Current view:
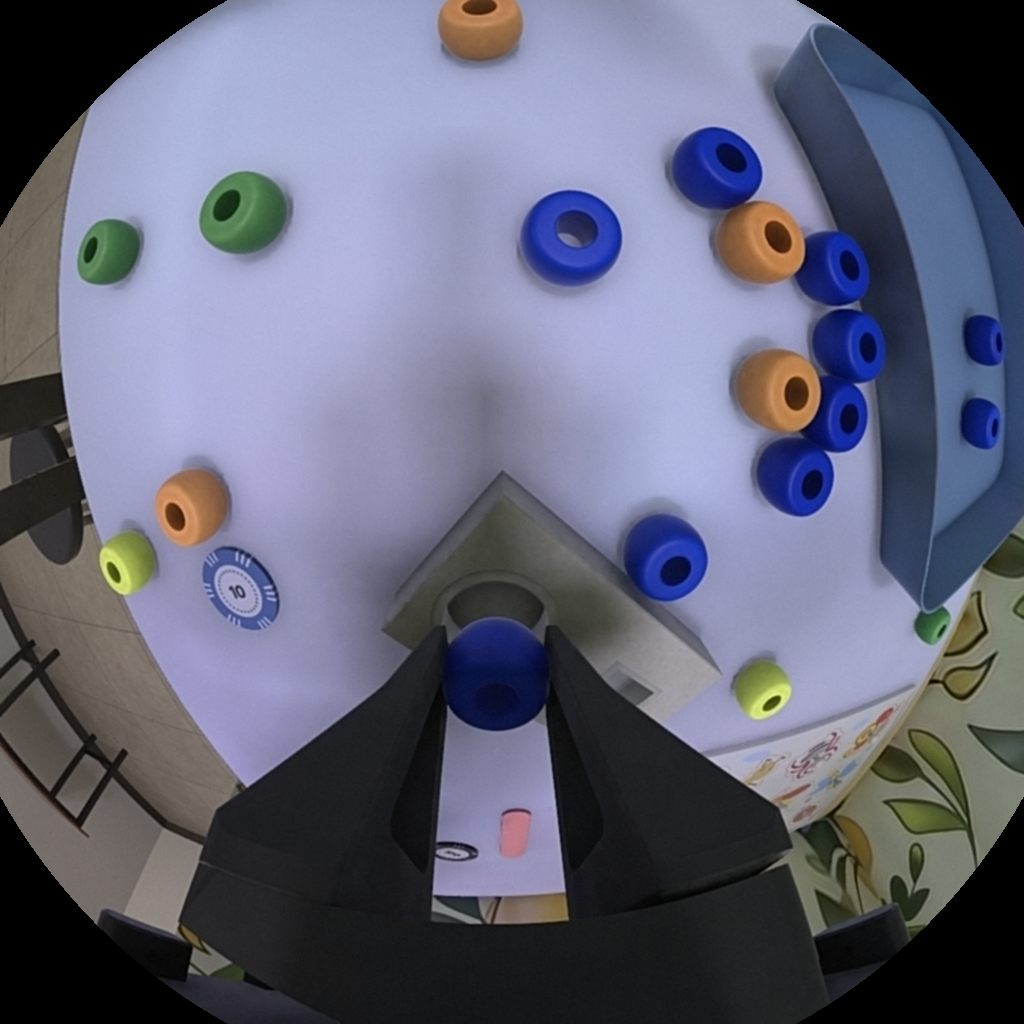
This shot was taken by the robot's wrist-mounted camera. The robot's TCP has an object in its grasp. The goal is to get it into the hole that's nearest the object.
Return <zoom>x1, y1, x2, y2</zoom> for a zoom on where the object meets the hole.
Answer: <zoom>340, 540, 570, 770</zoom>
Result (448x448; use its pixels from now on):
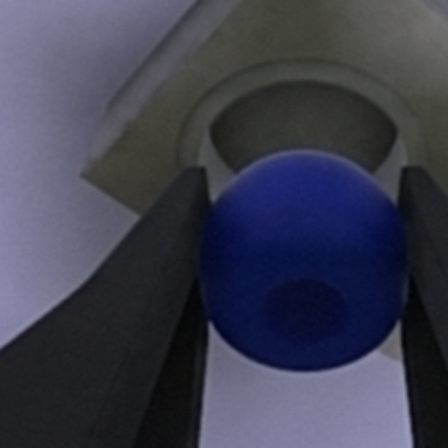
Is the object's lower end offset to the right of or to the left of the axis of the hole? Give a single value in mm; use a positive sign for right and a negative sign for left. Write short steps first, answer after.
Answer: Leading end at [304, 217], hole at [302, 168]
Gap along the axis ≈ 12.4 mm
Pushed straight in, it lands at [304, 167]
Its miss has a component of 1.6 px right
Scale that way ≈ 6.28 px/mm
Offset = 1.6 / 6.28 = 0.3 mm
Final answer: 0.3
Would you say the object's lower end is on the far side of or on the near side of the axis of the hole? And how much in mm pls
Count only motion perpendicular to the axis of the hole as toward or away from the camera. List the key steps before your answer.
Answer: Leading end at [304, 217], hole at [302, 168]
Gap along the axis ≈ 12.4 mm
Pushed straight in, it lands at [304, 167]
Its miss has a component of 1.1 px to the near side
Scale that way ≈ 4.94 px/mm
Offset = 1.1 / 4.94 = 0.2 mm
Final answer: near side, 0.2 mm
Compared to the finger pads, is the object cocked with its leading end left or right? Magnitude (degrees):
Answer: 0°
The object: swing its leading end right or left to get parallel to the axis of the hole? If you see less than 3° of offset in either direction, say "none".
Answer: none
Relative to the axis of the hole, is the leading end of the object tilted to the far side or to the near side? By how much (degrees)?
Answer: far side, 6°
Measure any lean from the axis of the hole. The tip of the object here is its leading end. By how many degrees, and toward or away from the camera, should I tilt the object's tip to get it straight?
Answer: 6 degrees, toward the camera.
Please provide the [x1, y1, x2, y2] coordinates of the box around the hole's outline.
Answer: [198, 79, 407, 244]
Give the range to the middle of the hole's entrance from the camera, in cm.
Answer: 12.7 cm
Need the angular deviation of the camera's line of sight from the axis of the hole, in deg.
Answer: 37°
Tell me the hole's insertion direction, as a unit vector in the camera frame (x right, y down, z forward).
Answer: [-0.03, -0.36, 0.93]
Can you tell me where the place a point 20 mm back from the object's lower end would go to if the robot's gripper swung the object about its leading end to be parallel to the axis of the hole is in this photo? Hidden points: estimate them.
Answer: [303, 317]
